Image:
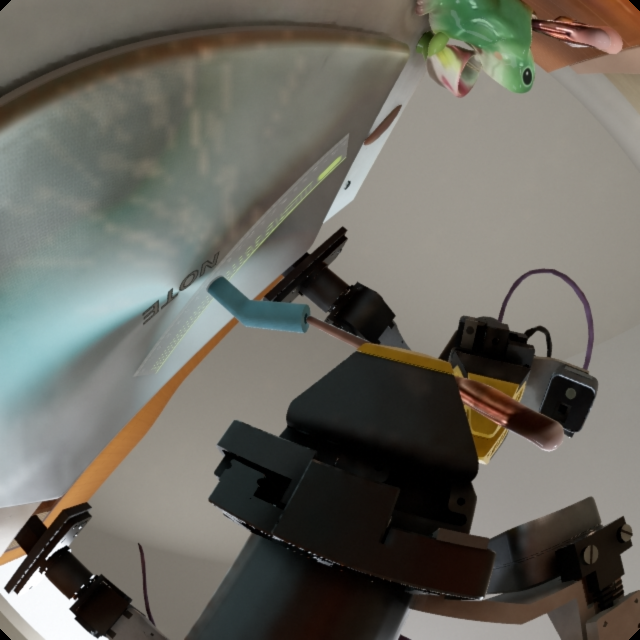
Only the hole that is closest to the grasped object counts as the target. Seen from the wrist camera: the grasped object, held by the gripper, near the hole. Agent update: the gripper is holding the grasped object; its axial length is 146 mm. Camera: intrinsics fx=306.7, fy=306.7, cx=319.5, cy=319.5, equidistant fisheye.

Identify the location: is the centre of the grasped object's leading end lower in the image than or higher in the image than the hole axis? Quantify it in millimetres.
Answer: Higher, 0.3 mm
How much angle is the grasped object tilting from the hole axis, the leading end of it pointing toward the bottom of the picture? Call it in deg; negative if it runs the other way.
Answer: -18
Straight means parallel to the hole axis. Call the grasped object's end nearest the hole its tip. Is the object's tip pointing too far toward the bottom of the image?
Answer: No
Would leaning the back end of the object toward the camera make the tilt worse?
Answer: Yes
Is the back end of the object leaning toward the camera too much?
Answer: Yes
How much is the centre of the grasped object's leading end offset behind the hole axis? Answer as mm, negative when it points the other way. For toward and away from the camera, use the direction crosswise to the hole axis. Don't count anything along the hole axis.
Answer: -1.9
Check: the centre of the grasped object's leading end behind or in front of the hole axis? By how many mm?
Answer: In front, 1.9 mm
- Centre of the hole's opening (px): (306,318)
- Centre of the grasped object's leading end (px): (307,318)
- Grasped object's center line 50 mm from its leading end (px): (383,357)
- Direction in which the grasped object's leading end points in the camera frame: [-0.77, -0.39, 0.51]
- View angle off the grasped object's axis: 57°
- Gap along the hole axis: 1.3 mm
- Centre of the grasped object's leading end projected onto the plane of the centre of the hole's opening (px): (305,318)
